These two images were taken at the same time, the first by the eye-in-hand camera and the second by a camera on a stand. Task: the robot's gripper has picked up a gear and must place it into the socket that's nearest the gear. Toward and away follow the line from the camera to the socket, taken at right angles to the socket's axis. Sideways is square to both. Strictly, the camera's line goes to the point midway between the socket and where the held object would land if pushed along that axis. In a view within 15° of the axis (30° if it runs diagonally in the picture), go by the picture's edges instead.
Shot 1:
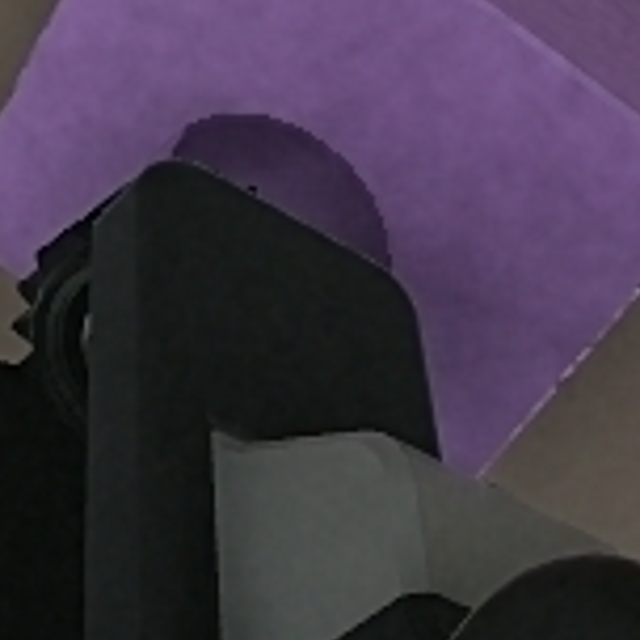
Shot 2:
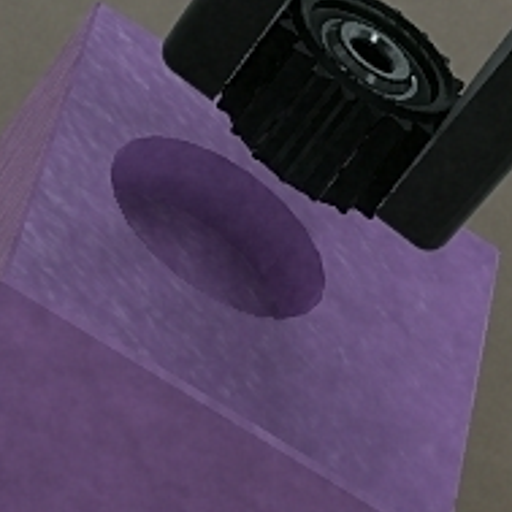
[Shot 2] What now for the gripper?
Shift the gear 1.6 mm left. Then slide it straight in.

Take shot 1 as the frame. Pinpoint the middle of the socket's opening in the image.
[255, 248]

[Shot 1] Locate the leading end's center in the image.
[208, 297]

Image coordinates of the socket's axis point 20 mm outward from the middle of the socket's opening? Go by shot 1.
[147, 362]

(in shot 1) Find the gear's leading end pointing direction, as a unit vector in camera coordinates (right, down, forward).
[0.39, -0.41, 0.83]

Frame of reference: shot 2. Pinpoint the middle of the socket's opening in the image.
[218, 226]

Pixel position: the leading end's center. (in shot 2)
[304, 142]

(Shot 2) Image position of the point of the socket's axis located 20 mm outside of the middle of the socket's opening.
[342, 63]

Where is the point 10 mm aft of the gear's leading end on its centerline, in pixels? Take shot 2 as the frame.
[368, 59]

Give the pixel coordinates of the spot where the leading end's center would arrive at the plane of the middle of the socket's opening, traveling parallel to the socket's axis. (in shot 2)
[233, 236]

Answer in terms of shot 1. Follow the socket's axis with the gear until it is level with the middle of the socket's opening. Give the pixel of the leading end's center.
[267, 235]

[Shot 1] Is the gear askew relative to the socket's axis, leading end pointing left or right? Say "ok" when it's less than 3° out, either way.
ok
